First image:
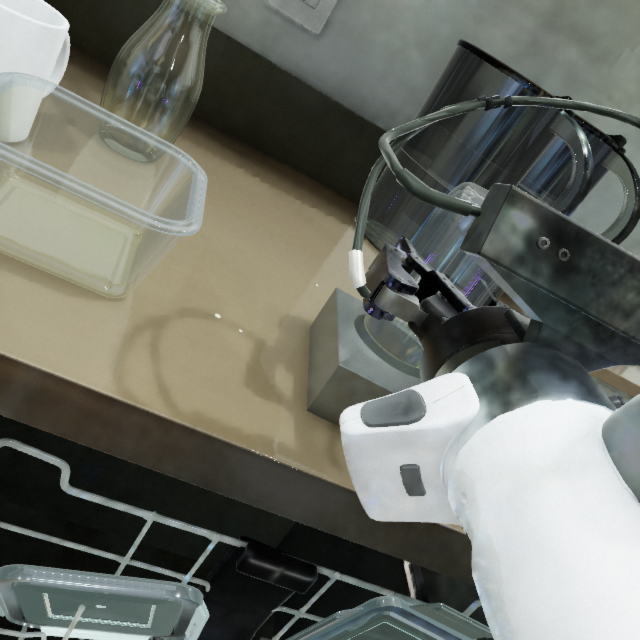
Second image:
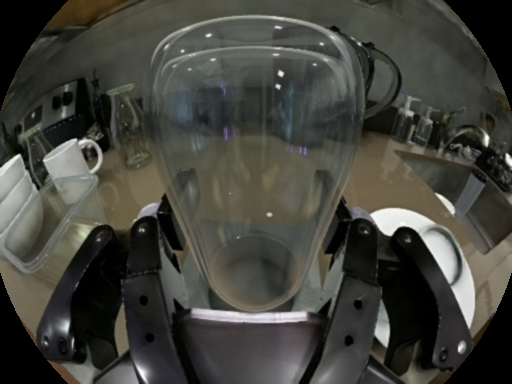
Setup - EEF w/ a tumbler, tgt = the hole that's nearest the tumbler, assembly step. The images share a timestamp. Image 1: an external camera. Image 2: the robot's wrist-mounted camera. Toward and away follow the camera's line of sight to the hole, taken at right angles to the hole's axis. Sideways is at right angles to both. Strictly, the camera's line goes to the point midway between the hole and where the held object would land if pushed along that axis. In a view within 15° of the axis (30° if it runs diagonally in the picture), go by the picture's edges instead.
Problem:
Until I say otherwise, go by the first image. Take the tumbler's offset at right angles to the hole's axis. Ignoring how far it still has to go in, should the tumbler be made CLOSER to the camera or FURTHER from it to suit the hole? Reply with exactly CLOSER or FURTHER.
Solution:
CLOSER

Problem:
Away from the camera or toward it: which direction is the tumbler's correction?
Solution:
Toward the camera.
